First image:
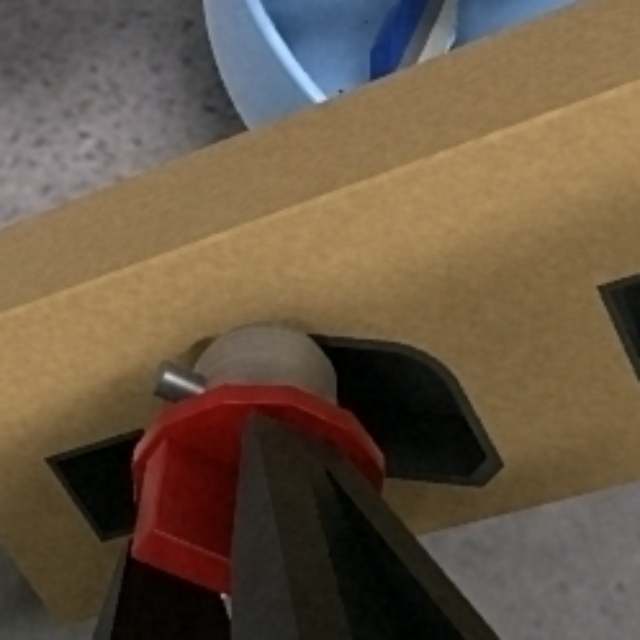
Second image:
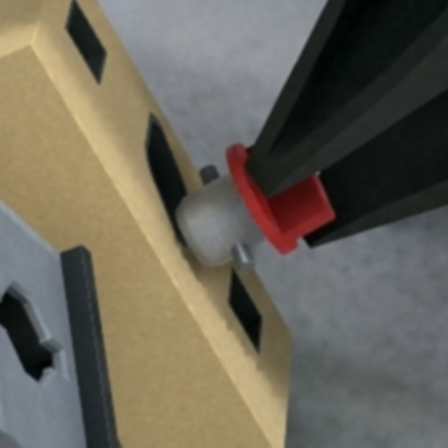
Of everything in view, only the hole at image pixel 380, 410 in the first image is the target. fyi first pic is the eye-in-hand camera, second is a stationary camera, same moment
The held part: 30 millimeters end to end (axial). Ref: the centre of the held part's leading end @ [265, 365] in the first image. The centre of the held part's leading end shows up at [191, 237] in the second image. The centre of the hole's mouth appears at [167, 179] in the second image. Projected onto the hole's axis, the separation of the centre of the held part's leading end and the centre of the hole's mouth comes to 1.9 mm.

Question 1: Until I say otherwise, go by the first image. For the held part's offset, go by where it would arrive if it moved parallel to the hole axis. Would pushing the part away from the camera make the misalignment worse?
No
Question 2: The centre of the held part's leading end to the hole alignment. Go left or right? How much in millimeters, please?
14.4 mm right
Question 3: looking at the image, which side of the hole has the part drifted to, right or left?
left
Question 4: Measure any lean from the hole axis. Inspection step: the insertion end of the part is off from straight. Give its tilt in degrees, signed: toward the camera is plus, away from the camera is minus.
4.8°
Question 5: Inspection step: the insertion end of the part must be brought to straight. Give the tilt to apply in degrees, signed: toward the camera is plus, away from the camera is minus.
-4.8°
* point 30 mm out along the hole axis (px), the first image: [358, 613]
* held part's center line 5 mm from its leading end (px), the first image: [263, 396]
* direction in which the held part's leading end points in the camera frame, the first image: [0.03, -0.51, 0.86]
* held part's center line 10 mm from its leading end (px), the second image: [230, 215]
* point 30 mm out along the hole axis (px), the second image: [291, 128]
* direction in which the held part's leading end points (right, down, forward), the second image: [-0.86, 0.48, 0.14]
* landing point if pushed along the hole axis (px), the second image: [183, 241]
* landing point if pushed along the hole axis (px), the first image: [268, 356]
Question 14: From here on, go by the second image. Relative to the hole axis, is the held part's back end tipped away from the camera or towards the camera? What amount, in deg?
5.8° away
